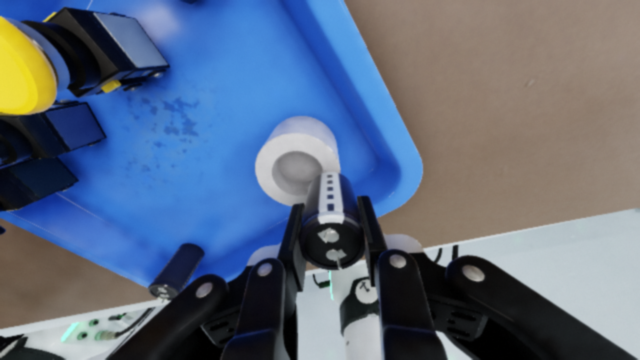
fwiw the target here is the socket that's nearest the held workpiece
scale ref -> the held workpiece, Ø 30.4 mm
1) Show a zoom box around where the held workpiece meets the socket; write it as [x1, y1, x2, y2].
[190, 140, 380, 330]
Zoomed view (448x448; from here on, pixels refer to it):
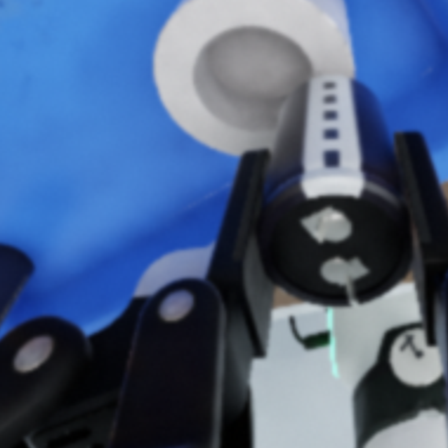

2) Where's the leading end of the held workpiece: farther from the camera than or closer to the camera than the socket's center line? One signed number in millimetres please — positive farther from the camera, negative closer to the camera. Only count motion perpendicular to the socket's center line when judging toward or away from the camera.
7

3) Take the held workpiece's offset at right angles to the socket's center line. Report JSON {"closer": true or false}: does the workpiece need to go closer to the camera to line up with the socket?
{"closer": true}

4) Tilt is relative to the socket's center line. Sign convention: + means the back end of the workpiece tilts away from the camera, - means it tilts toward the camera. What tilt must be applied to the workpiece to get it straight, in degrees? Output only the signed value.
+9.4

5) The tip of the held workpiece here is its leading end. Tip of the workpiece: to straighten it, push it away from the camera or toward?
Toward

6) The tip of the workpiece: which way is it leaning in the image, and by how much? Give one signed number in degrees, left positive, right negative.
-1.8°

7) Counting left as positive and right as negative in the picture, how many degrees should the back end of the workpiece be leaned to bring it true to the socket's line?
-1.8°

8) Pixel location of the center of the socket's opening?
(254, 82)

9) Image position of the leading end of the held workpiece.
(331, 123)

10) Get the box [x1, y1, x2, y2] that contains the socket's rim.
[192, 26, 315, 131]

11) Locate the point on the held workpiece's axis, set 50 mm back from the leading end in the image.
(335, 242)

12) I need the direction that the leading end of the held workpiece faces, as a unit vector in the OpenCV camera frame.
[0.04, -0.39, 0.92]

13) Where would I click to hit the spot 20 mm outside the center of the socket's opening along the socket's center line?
(245, 122)

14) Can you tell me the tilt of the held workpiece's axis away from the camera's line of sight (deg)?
26.5°

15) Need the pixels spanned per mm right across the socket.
3.4

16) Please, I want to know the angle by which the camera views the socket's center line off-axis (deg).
31.7°

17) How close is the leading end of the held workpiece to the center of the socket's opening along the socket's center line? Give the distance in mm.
8 mm

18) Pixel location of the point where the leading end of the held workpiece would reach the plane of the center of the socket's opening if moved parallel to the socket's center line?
(331, 107)
